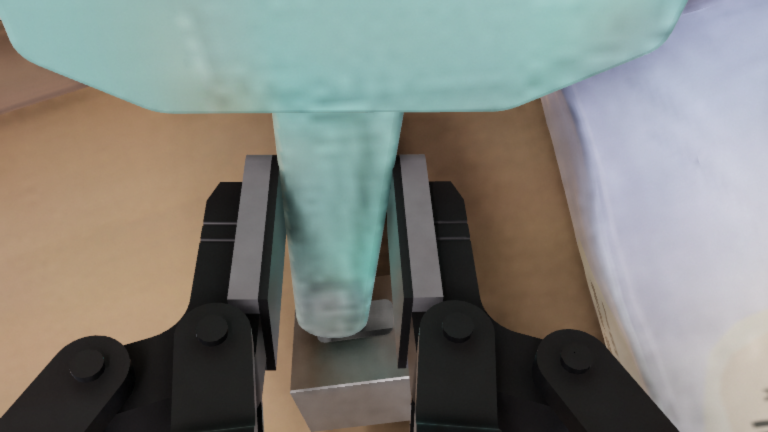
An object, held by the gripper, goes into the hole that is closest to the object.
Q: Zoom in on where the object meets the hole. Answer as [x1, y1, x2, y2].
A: [200, 120, 490, 410]
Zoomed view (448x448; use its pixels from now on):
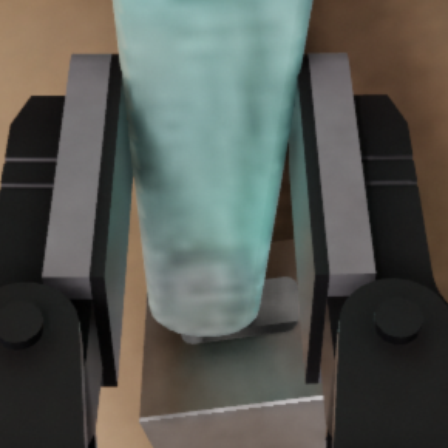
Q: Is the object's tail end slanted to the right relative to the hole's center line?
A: Yes
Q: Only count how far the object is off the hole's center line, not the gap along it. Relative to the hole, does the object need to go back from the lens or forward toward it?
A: Back from the lens, 1 mm.
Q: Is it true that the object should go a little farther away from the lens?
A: Yes
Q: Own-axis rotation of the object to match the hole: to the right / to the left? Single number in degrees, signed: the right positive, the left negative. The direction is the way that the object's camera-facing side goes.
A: 0
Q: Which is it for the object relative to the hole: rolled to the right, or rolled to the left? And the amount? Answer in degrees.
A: 0°
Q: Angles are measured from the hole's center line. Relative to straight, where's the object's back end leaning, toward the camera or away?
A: It's leaning toward the camera.
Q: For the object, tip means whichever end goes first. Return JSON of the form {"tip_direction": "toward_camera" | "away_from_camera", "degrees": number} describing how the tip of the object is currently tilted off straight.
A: {"tip_direction": "away_from_camera", "degrees": 8}
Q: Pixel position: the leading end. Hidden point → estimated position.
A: (205, 316)
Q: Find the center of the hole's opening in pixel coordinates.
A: (239, 309)
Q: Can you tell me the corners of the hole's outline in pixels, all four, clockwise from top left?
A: (182, 290), (296, 275), (299, 330), (180, 345)
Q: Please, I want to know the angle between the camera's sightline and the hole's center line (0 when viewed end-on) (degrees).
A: 37
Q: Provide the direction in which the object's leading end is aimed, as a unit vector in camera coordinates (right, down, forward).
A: [-0.06, 0.62, 0.78]
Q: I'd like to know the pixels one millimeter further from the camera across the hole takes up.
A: 4.8
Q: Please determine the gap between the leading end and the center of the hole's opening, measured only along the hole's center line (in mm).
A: 3
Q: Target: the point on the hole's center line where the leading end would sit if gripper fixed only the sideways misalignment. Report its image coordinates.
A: (235, 298)
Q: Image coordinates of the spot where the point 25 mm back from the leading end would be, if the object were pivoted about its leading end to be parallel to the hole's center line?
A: (167, 223)
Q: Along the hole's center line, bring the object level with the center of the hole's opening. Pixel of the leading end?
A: (210, 327)
